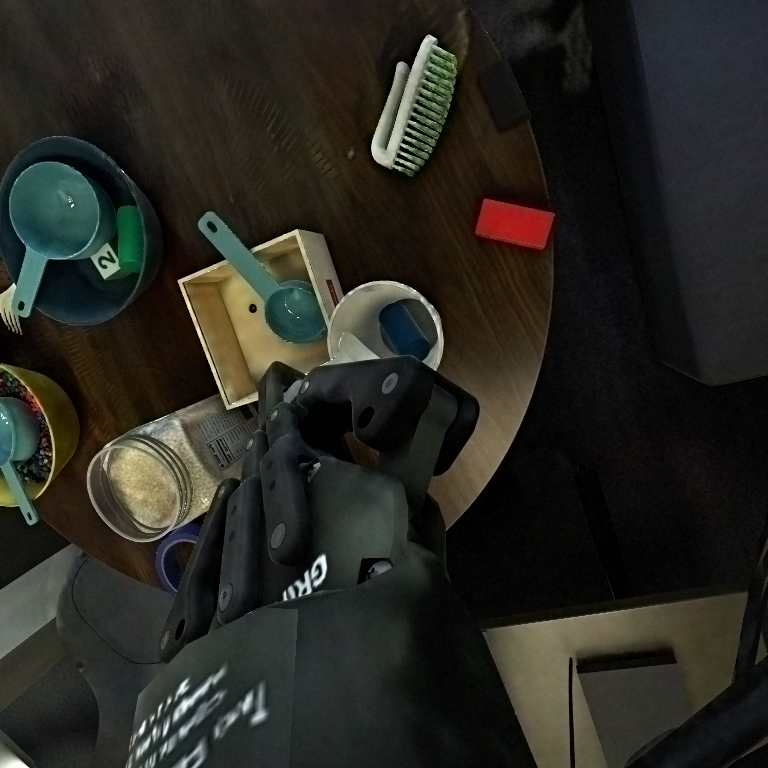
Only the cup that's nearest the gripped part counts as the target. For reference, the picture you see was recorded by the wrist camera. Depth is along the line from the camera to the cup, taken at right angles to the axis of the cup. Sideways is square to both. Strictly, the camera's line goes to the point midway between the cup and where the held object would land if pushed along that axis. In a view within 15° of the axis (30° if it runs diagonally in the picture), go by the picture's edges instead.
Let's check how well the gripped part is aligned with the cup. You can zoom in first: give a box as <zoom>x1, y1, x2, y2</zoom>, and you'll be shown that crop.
<zoom>260, 190, 500, 430</zoom>
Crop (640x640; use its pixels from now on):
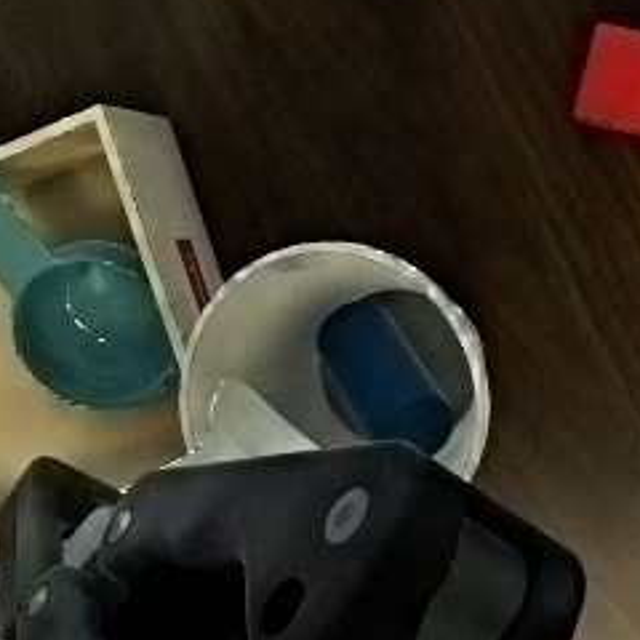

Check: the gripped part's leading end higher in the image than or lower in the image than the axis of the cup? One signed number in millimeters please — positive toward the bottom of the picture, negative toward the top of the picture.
0.3

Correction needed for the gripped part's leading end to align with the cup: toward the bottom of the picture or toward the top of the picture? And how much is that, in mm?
0.3 mm up

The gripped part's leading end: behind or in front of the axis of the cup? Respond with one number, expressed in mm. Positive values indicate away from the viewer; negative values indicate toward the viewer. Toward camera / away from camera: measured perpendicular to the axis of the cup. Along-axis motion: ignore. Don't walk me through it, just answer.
4.3

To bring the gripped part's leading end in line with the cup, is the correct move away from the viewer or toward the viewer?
Toward

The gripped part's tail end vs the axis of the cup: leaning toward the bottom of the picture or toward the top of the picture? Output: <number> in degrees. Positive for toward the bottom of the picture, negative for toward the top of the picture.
0

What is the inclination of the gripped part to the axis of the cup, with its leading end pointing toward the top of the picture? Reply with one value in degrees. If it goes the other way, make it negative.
0

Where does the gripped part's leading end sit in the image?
(289, 427)

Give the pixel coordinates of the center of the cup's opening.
(328, 404)

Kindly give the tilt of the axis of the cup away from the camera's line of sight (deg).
16

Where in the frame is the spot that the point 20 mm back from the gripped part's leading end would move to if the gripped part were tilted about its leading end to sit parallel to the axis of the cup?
(267, 439)

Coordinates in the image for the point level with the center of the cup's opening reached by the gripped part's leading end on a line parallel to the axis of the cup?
(316, 412)
